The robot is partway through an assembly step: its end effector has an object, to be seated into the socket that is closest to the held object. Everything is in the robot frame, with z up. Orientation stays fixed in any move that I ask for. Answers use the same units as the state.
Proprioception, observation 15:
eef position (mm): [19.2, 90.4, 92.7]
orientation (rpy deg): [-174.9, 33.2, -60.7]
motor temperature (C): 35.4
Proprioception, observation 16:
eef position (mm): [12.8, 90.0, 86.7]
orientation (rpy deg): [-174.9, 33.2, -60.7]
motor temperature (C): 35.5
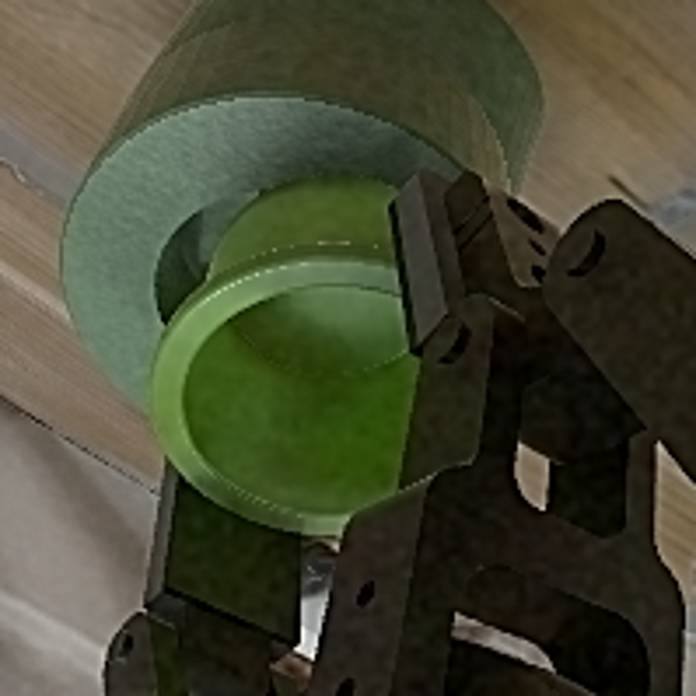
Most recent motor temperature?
35.5 C
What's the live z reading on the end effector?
86.7 mm
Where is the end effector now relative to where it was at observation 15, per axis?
[-6.4, -0.4, -6.0]
